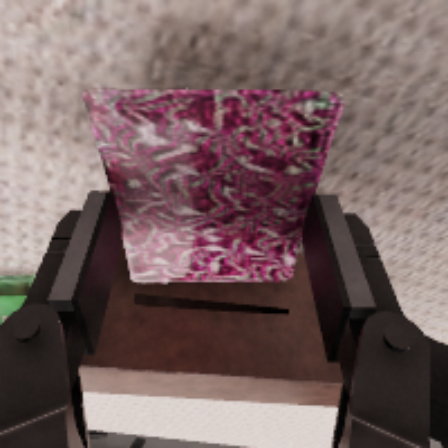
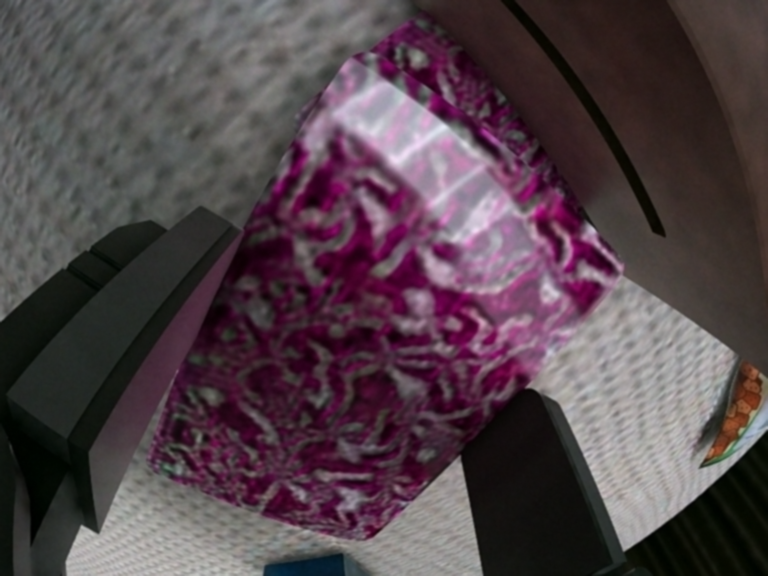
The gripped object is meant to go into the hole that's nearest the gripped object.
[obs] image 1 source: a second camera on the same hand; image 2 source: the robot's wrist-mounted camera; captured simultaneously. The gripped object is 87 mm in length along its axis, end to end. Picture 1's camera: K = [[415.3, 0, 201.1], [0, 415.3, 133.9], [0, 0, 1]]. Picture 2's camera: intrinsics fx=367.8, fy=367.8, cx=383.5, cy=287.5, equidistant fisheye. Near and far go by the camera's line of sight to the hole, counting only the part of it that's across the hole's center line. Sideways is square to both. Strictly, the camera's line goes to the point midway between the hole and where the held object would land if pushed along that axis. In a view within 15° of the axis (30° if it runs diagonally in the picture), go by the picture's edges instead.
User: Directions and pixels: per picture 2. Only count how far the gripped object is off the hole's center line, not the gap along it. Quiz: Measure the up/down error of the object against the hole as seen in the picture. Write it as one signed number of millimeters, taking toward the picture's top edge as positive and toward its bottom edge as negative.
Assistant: -2.5 mm

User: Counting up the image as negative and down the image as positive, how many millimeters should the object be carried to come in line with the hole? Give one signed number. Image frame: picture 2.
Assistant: -2.5 mm

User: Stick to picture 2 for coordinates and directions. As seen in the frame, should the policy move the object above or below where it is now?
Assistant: Above

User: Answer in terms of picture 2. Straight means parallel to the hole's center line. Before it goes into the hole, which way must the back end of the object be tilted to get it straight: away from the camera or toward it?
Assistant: The back end must be tilted 2° toward the camera.

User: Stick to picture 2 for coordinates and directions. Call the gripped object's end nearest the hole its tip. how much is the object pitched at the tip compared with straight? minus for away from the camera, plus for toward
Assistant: +2°

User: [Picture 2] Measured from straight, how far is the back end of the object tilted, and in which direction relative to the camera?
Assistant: 2°, away from the camera

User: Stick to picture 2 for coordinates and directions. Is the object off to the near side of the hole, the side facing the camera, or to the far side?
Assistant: far

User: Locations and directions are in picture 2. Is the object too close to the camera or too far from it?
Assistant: Too far

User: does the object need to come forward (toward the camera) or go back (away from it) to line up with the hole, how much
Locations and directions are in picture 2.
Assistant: forward, 3.6 mm

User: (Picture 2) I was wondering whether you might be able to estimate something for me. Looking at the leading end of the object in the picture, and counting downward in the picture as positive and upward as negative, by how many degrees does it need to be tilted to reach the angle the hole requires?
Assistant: +12°

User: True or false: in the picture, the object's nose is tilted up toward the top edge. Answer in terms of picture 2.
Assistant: True

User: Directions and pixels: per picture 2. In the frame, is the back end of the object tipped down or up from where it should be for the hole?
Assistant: down
